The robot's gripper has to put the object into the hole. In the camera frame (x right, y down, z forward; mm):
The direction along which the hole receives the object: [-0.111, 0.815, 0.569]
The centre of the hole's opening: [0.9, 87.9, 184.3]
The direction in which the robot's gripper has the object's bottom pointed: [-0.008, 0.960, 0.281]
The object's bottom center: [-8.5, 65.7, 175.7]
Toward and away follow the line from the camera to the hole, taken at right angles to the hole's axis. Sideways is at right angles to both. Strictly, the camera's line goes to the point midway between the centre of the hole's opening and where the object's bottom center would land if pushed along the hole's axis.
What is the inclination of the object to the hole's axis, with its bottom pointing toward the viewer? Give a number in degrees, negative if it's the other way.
18

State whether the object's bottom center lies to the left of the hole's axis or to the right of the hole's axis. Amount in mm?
Left, 12.6 mm

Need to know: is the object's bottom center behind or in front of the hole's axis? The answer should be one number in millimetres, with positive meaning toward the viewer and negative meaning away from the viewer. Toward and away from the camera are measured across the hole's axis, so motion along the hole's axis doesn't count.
-4.0

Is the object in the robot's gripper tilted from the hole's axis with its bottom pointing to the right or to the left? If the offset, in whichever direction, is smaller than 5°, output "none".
Right
